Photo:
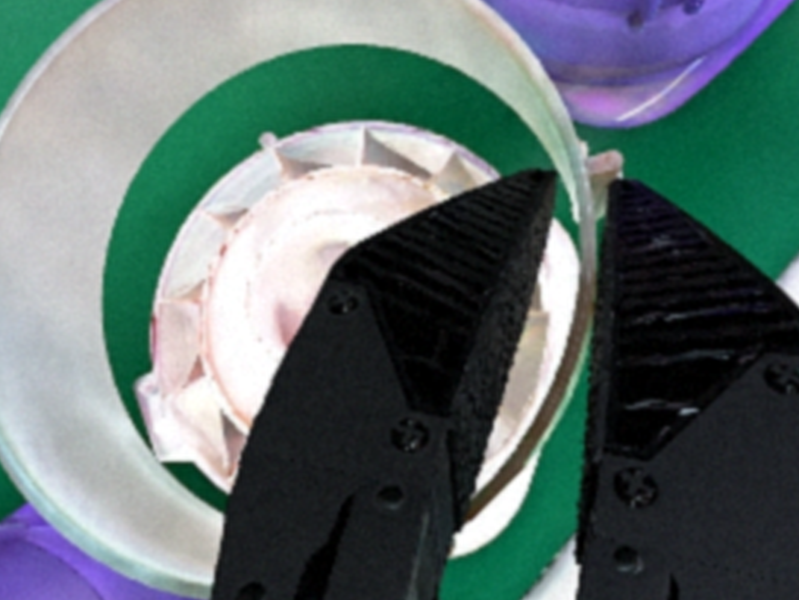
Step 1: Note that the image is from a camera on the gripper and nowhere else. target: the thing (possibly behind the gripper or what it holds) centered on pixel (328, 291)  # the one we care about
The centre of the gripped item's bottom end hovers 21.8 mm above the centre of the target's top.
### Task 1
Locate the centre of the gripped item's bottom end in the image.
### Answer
x=328, y=279
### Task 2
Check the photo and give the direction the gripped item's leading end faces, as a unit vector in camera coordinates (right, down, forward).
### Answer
[0.18, 0.16, 0.97]
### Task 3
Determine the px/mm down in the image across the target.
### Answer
3.5
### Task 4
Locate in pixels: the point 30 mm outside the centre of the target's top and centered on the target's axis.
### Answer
x=294, y=259
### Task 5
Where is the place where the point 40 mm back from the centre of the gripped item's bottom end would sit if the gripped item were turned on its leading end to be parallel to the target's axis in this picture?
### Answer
x=272, y=222
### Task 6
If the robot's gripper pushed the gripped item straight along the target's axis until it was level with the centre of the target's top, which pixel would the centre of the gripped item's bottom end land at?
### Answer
x=349, y=300
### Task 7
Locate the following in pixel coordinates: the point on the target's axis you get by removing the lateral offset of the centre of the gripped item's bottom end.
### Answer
x=305, y=269
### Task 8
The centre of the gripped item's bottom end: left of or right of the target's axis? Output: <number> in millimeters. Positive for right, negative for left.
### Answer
6
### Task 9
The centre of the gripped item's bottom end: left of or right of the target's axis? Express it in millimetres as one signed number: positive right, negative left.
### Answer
6
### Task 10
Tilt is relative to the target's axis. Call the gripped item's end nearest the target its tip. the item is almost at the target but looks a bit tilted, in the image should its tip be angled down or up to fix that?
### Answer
its tip should be angled down.
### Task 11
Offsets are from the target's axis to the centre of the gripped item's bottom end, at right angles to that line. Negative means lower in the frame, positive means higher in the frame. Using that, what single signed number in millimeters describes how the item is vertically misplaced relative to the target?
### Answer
-3 mm
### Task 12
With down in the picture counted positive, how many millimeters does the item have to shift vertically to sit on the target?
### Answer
-3 mm
